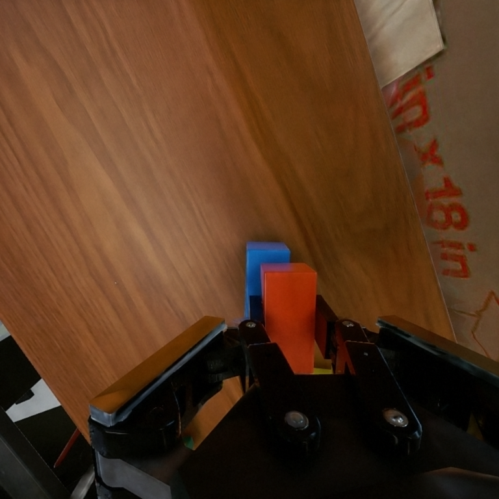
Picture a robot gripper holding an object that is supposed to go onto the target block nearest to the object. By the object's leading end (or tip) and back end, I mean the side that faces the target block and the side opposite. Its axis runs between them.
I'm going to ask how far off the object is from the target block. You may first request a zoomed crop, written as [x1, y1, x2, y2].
[220, 200, 430, 410]
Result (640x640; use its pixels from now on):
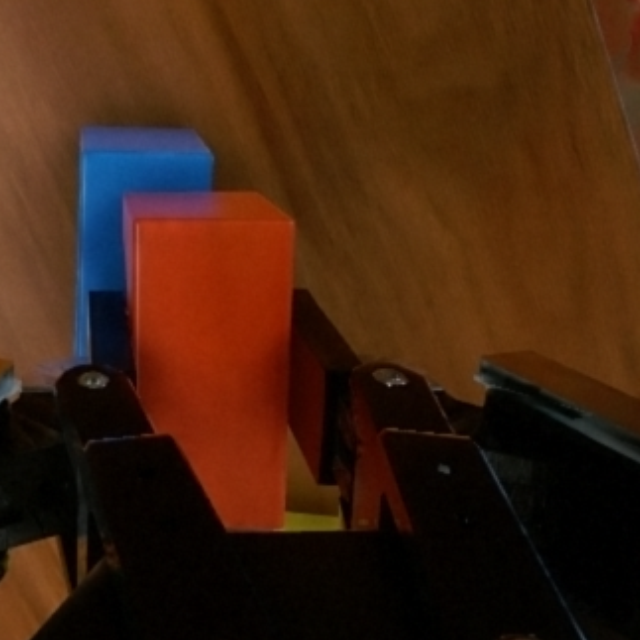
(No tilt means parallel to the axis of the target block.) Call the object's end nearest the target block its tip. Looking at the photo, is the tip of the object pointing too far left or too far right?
It's pointing too far left.
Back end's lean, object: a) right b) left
a
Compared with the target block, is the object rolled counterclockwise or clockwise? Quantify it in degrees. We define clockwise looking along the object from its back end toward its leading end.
2 degrees counterclockwise
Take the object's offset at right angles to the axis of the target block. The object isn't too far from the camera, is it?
Yes, it is.
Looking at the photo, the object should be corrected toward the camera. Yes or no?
Yes
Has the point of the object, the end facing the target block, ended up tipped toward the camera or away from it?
Away from it
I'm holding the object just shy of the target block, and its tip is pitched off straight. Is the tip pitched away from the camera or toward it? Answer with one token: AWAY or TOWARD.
AWAY
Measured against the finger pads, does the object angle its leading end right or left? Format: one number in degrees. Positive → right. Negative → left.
0
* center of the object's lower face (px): (188, 325)
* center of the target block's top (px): (141, 284)
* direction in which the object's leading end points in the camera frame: [-0.01, -0.12, 0.99]
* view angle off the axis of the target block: 23 degrees
